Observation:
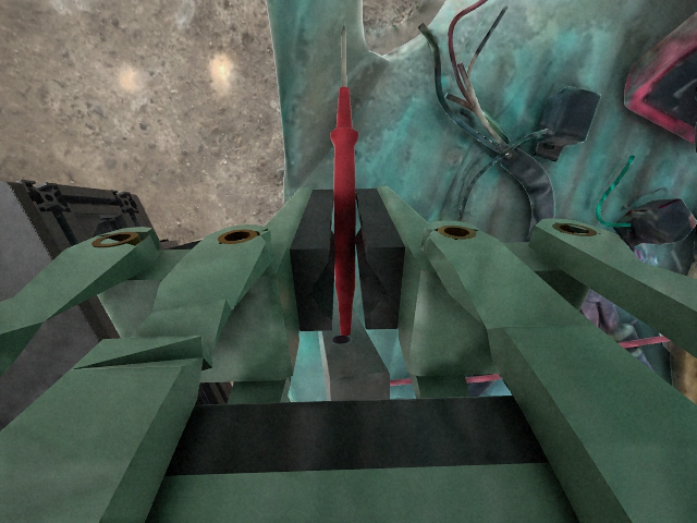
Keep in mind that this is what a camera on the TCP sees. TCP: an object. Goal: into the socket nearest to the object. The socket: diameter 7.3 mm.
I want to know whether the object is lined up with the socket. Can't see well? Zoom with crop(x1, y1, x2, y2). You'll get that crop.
crop(260, 240, 390, 370)
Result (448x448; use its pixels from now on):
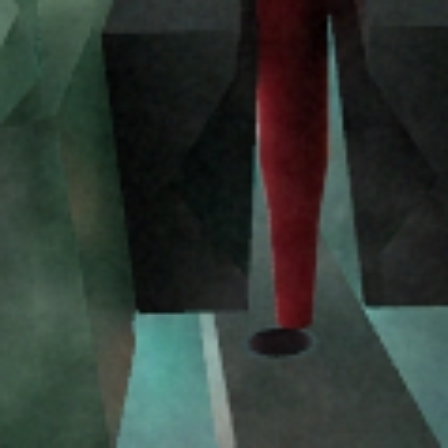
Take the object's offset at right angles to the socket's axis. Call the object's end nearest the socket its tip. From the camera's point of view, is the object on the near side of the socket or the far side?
The near side.
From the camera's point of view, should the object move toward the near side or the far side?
Toward the far side.
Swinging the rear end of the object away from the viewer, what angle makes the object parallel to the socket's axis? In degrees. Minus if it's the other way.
-7
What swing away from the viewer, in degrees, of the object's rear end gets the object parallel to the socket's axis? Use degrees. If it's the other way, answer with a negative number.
-7
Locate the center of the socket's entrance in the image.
(279,341)
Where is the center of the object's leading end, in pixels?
(294,323)
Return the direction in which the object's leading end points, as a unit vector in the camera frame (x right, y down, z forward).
[0.01, 1.00, 0.04]
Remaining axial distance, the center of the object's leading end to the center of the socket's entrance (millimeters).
4.7 mm
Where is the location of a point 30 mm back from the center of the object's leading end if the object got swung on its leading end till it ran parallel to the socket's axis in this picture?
(285,48)
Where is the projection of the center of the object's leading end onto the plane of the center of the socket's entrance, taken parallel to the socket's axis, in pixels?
(296,363)
